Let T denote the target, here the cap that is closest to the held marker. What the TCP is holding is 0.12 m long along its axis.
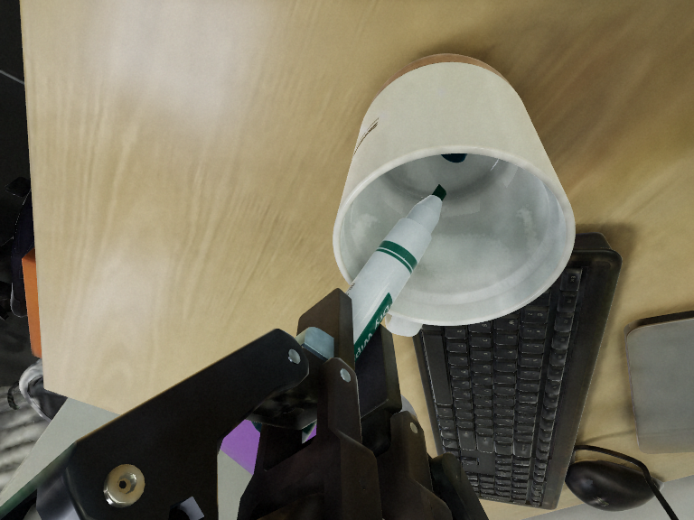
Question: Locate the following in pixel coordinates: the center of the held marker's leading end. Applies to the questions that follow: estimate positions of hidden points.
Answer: (442, 186)
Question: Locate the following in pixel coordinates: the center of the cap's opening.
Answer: (451, 151)
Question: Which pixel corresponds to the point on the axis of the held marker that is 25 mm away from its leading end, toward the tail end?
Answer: (412, 230)
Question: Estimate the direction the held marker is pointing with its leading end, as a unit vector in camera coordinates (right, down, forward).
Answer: [0.56, -0.78, 0.28]
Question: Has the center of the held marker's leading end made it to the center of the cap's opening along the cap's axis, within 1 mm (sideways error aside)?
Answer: no
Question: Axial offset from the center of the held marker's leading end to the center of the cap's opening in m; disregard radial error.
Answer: 0.0216 m
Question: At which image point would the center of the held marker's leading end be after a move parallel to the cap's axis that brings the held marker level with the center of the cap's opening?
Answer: (464, 151)
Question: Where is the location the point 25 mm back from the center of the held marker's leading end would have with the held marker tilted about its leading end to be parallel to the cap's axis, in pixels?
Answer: (413, 230)
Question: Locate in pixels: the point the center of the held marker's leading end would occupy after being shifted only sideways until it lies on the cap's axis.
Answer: (429, 185)
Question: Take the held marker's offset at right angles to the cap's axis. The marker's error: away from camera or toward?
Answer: Toward the camera.
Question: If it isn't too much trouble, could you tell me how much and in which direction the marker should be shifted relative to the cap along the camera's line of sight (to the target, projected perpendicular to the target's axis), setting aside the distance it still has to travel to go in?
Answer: 4.8 mm away from the camera
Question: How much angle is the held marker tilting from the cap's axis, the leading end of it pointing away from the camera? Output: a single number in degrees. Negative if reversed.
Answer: -1.7
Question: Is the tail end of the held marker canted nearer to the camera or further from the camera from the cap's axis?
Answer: further
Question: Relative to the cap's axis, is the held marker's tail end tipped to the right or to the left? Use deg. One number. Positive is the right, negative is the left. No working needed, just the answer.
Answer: -1.1
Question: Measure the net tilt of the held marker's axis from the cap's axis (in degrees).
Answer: 2.0°
